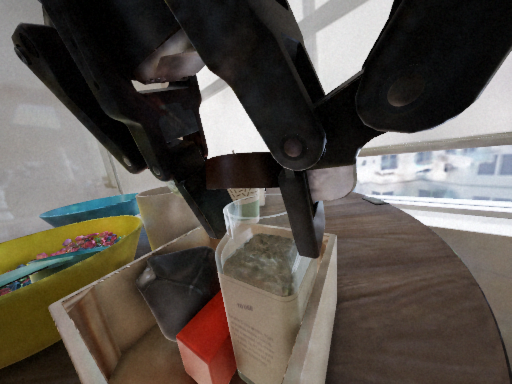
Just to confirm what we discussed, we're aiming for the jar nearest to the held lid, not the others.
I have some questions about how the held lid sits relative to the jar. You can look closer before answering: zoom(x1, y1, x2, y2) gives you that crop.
zoom(160, 90, 350, 280)
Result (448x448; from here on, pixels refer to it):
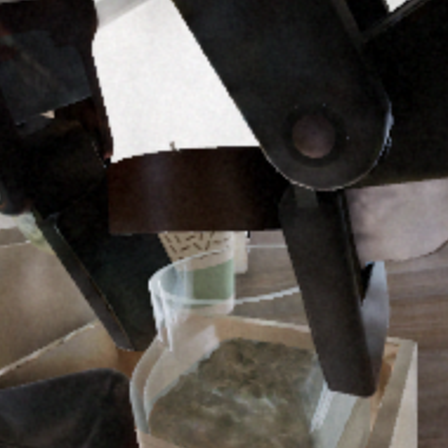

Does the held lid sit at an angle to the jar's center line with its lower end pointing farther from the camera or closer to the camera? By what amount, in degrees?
10.8° closer

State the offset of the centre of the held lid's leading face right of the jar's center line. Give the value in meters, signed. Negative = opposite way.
-0.0024

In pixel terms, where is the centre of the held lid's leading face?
(224, 230)

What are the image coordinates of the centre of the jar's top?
(241, 268)

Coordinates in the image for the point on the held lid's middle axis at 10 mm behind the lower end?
(223, 180)

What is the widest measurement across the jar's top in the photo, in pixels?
188

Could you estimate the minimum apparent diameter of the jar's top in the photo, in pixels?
57

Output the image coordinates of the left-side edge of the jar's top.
(149, 279)

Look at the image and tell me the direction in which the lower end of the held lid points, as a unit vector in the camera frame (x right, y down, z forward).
[0.02, 1.00, 0.03]

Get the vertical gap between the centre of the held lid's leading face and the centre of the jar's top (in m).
0.0088

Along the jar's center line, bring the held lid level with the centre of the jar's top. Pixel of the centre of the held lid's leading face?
(230, 272)
